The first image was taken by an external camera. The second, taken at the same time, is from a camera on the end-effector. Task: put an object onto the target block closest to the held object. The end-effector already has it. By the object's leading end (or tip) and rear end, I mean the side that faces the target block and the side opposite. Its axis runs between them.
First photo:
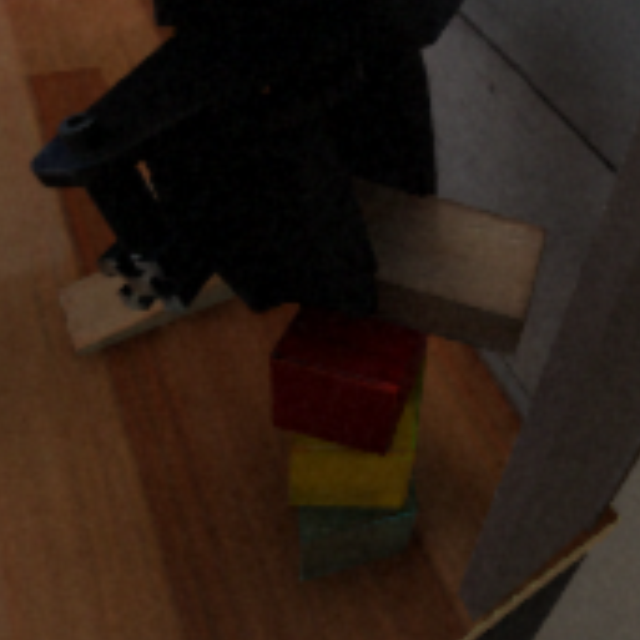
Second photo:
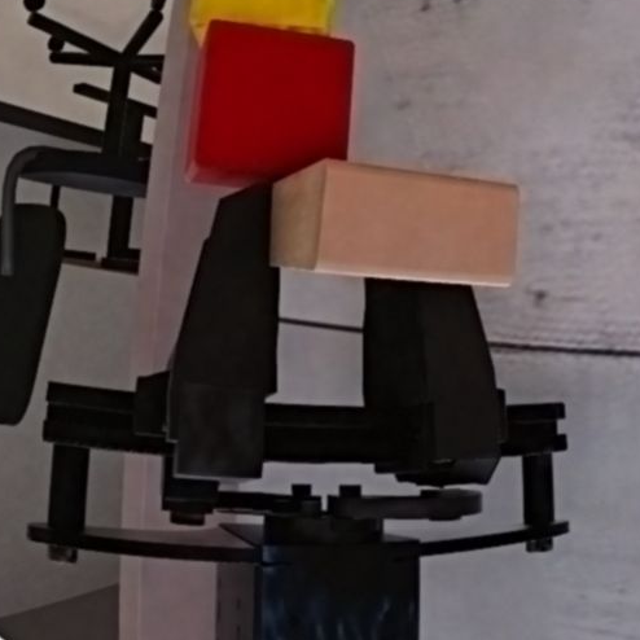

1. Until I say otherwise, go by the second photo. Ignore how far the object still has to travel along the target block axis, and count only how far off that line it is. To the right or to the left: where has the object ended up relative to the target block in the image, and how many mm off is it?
To the right, 15 mm
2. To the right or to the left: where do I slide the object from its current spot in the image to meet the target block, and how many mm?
To the left, 15 mm
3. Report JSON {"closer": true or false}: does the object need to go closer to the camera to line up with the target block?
{"closer": false}
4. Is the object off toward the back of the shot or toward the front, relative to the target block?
Toward the front
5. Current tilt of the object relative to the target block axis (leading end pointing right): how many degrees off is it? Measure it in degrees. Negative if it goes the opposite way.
0.9
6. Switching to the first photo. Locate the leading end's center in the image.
[349, 258]
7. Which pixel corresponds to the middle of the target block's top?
[360, 318]
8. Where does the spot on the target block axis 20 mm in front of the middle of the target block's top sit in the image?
[366, 260]
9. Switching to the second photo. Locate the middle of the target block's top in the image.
[258, 183]
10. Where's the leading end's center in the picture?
[333, 196]
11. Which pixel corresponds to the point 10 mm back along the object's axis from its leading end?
[328, 247]
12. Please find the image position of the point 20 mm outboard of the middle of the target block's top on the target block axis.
[249, 279]
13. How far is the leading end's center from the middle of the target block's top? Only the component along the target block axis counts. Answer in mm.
2 mm
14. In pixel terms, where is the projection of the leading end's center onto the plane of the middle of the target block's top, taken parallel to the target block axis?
[334, 186]
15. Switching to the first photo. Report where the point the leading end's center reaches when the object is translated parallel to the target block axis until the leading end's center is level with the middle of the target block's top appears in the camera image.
[349, 263]
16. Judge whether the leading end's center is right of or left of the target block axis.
Left
